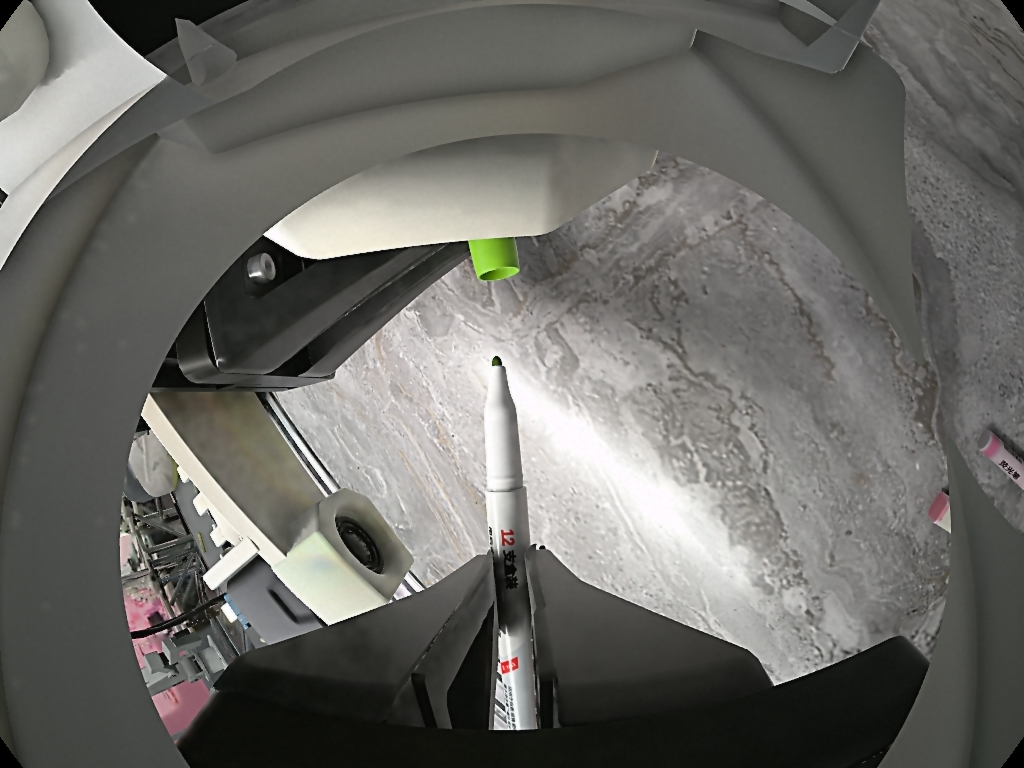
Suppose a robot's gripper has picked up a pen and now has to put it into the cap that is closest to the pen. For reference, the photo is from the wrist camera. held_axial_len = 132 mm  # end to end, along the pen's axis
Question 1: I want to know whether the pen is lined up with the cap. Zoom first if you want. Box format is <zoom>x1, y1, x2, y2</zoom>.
<zoom>320, 200, 640, 520</zoom>
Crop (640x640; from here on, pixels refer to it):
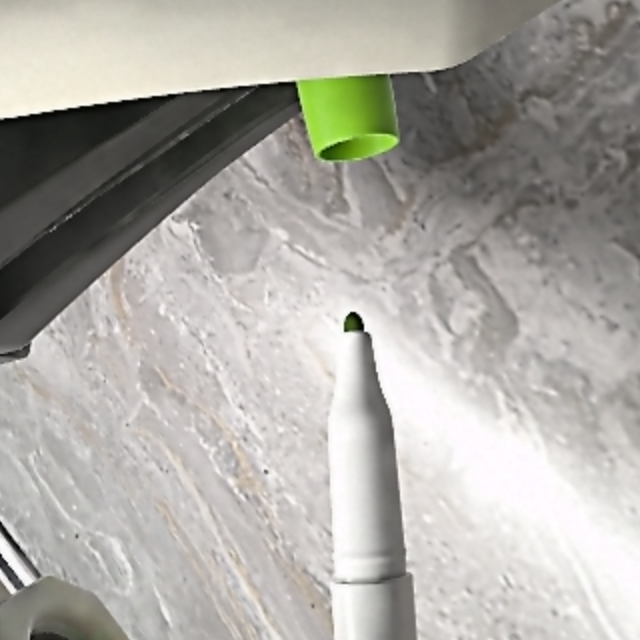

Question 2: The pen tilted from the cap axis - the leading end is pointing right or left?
right

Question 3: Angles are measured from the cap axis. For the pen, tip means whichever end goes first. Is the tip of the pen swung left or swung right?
It's swung right.

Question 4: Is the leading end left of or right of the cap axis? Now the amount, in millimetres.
left, 4.6 mm

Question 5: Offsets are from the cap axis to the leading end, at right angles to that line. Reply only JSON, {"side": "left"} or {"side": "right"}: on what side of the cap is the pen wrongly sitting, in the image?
{"side": "left"}

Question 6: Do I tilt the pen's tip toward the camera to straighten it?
Yes.

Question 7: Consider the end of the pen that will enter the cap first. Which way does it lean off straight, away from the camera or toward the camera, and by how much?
Away from the camera, 4°

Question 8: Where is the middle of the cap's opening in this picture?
[357, 148]

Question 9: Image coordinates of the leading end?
[352, 311]

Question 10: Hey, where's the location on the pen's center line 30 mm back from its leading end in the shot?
[370, 557]

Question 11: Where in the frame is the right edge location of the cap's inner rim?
[394, 141]

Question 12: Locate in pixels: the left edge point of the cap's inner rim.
[320, 156]

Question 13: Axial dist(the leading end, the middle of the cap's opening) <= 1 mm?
no

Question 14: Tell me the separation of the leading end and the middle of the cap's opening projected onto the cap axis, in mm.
20.2 mm

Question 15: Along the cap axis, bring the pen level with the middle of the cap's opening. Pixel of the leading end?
[321, 154]

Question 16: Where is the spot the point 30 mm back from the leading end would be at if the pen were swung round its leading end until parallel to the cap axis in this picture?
[401, 550]
